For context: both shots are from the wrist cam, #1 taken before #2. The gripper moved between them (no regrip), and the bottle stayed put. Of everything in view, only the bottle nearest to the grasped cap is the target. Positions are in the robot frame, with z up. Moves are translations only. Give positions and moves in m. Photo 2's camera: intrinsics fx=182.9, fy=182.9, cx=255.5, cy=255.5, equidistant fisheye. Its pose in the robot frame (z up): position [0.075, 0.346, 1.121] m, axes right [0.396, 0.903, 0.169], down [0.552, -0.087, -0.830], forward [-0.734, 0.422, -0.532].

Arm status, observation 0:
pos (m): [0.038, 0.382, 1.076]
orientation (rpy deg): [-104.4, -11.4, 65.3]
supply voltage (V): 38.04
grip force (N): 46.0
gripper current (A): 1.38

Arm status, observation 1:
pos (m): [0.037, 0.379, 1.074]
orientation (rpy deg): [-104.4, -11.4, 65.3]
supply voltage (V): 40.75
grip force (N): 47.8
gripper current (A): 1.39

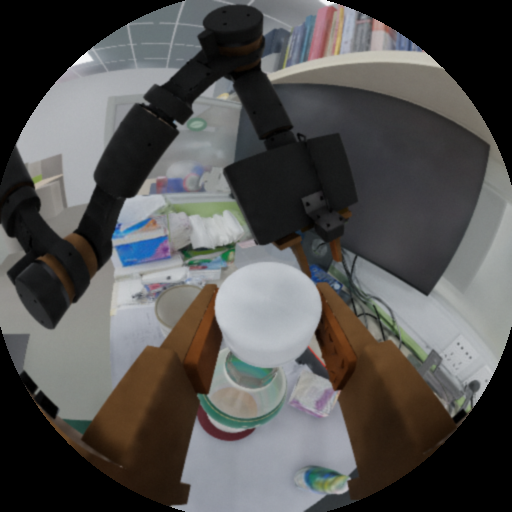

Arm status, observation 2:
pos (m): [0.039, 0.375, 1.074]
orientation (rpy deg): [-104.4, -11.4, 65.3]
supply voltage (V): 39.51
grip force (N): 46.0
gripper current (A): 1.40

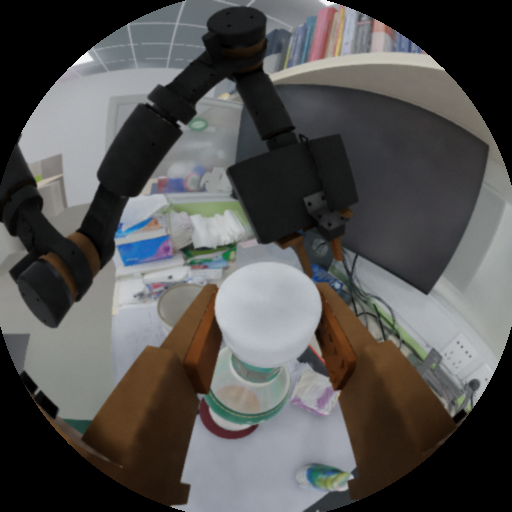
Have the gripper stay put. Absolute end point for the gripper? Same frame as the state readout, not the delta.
[0.039, 0.375, 1.074]
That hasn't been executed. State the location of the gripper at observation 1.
[0.037, 0.379, 1.074]
